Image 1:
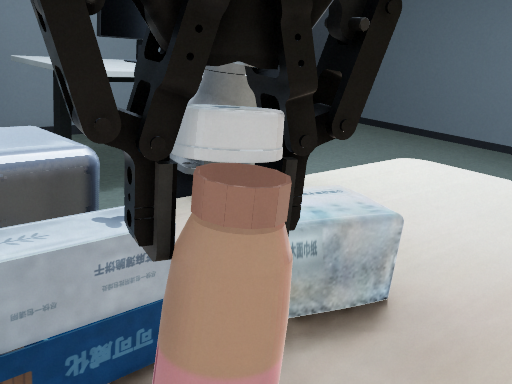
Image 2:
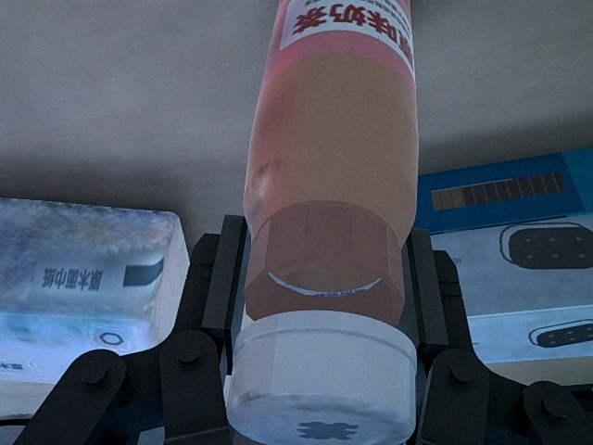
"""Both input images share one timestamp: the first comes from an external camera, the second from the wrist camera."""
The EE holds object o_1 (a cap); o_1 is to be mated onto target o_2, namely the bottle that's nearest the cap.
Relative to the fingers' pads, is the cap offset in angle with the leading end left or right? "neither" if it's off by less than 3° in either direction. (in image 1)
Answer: neither
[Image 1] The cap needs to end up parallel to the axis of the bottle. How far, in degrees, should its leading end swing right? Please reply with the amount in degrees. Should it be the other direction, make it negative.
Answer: -2
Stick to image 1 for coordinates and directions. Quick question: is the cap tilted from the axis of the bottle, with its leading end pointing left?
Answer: no
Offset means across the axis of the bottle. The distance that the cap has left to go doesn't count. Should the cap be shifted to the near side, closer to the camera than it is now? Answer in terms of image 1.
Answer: Yes
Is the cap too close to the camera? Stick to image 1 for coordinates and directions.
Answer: No.
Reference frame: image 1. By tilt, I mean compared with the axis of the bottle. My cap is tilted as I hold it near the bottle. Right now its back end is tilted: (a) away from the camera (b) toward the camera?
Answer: a
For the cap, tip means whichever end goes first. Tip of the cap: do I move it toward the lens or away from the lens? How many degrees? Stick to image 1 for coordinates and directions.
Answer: Away from the lens, 5°
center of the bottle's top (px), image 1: (243, 173)
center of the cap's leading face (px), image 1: (226, 154)
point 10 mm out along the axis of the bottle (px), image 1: (245, 146)
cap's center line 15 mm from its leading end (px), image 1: (228, 113)
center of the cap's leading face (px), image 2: (324, 352)
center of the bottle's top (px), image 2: (322, 308)
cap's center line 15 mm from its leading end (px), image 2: (321, 419)
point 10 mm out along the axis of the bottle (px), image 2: (321, 349)
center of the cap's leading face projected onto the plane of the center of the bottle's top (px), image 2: (325, 336)
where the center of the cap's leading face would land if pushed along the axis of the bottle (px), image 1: (225, 166)
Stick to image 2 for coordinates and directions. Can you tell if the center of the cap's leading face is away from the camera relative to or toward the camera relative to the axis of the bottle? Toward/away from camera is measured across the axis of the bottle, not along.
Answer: away
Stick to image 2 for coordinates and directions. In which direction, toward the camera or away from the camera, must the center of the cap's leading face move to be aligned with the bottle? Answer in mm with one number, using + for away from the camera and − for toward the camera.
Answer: -11.4
